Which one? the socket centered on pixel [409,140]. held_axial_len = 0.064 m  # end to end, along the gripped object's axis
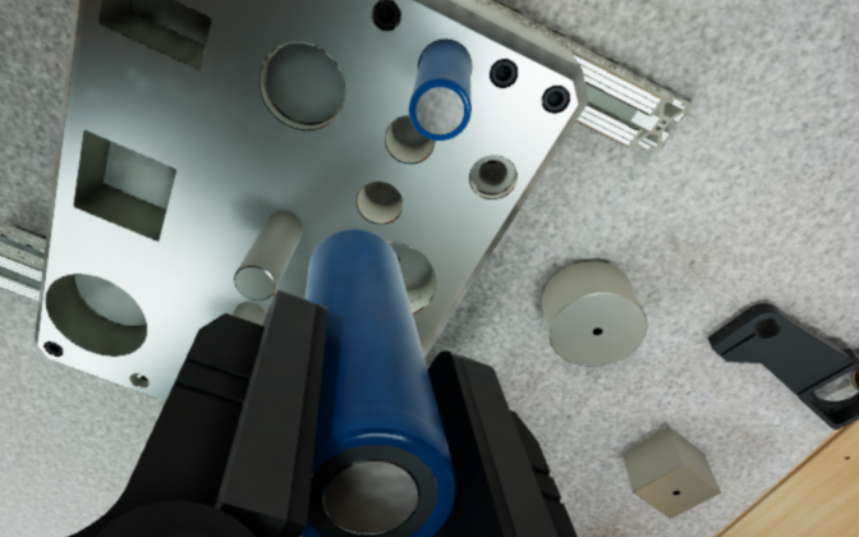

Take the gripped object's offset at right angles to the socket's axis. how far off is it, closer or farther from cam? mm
closer, 15.2 mm

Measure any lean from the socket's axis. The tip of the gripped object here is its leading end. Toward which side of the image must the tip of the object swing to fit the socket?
Right

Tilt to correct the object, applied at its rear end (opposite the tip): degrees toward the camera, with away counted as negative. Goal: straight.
-13°

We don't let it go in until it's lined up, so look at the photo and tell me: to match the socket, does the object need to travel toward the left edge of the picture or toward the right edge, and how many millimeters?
Toward the right edge, 6.3 mm
